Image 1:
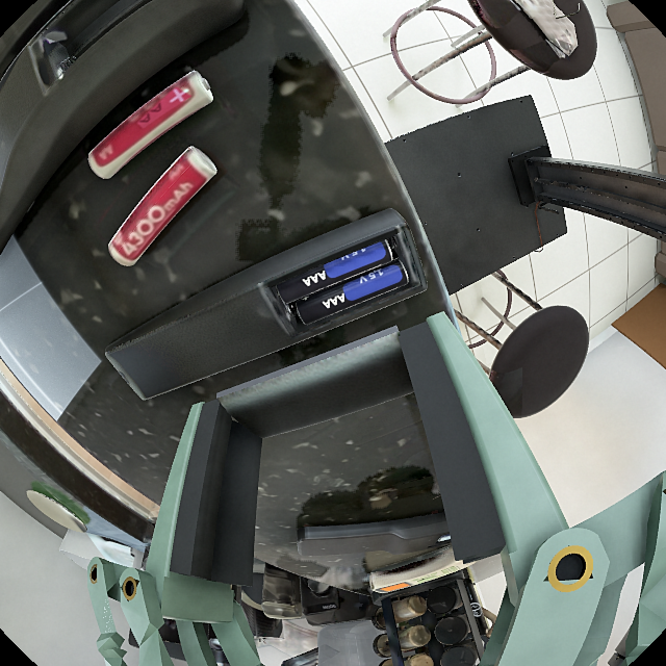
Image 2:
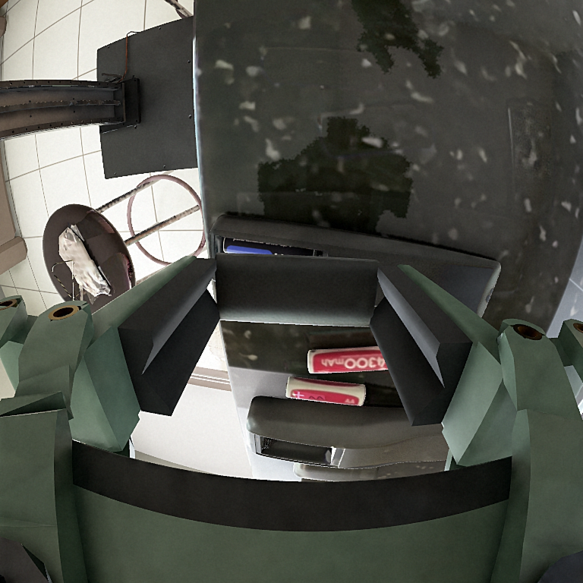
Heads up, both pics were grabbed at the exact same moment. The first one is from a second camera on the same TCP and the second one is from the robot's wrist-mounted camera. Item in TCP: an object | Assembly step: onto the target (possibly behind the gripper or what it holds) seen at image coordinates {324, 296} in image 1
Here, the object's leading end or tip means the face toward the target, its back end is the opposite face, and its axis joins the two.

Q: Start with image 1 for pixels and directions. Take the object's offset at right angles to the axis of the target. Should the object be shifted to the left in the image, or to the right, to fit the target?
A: It should be shifted to the right.
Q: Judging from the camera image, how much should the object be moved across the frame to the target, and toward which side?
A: 5.5 mm toward the right
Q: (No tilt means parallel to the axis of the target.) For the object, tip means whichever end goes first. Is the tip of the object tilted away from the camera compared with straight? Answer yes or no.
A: no
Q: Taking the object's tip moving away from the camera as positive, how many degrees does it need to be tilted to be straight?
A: 10.0°
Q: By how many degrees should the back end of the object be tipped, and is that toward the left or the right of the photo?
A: 3.5°, toward the right.
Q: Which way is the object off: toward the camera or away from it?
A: Away from the camera, 12.2 mm.
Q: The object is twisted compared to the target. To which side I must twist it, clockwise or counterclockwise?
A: Clockwise
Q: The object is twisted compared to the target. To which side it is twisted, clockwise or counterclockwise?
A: Counterclockwise
